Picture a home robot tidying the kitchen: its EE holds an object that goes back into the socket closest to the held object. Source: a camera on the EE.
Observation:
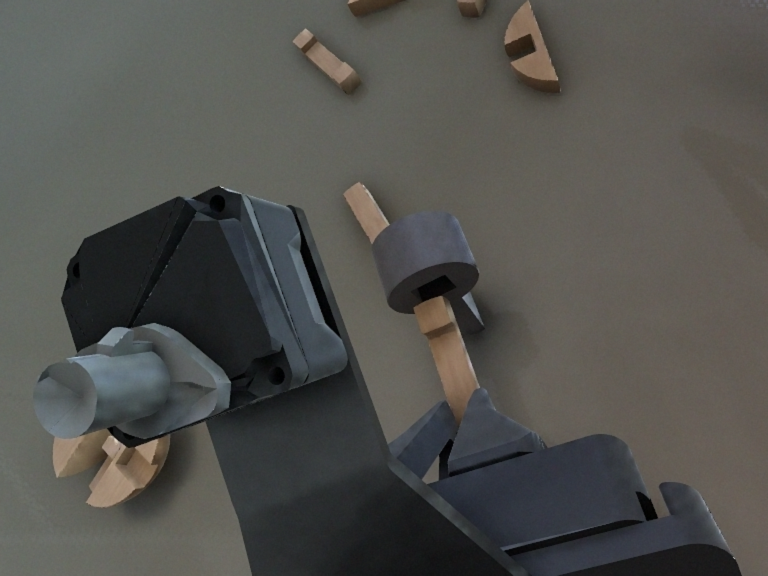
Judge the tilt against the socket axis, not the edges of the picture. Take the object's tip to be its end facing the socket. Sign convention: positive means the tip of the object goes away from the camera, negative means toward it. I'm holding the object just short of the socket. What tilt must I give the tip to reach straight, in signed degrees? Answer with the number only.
7
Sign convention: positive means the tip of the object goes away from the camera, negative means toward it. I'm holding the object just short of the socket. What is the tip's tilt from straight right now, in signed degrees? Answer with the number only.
-7
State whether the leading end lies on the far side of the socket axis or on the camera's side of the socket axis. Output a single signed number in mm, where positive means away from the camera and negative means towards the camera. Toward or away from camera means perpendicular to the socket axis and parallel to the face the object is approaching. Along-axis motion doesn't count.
3.9
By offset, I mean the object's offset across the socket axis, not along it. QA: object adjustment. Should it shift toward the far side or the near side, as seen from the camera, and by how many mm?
Near side, 3.9 mm
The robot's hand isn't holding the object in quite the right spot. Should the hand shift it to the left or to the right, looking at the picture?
It should shift it to the right.
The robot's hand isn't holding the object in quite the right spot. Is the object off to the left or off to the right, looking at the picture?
It's off to the left.
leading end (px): [430, 301]
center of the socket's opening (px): [433, 289]
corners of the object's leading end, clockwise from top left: [411, 304], [440, 291], [448, 298], [420, 310]
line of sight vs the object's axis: 72 degrees
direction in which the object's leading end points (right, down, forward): [-0.28, -0.89, 0.36]
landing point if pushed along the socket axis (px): [428, 296]
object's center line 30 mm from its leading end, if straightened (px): [457, 377]
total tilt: 7 degrees
